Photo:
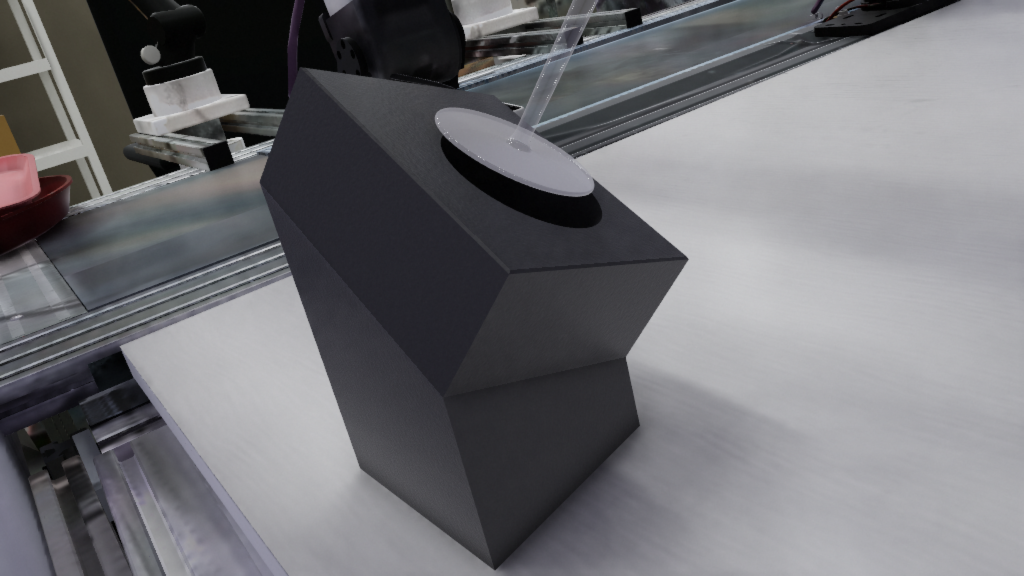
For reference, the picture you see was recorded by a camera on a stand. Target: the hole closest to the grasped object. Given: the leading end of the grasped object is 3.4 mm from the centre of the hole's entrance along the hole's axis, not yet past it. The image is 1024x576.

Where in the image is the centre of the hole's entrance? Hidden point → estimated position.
x=523, y=176

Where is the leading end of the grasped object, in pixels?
x=514, y=152

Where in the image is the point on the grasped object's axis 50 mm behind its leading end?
x=582, y=7

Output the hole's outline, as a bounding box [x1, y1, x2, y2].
[441, 129, 602, 228]

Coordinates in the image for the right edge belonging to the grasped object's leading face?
x=592, y=190

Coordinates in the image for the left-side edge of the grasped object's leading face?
x=436, y=114

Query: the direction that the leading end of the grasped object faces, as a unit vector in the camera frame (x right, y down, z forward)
[-0.41, 0.82, 0.40]

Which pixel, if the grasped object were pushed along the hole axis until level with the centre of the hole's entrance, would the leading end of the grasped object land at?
x=510, y=161

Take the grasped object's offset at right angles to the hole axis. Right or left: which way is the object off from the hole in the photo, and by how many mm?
Left, 5.8 mm

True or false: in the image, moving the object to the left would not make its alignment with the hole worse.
False

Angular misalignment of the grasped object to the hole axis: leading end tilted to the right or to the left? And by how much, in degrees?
Right, 1°

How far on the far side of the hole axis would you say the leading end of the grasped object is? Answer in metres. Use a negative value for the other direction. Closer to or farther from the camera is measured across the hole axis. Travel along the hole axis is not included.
+0.0069

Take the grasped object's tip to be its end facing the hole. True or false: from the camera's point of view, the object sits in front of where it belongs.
False

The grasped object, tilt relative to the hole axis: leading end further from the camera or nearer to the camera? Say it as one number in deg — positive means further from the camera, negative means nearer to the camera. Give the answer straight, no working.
-3
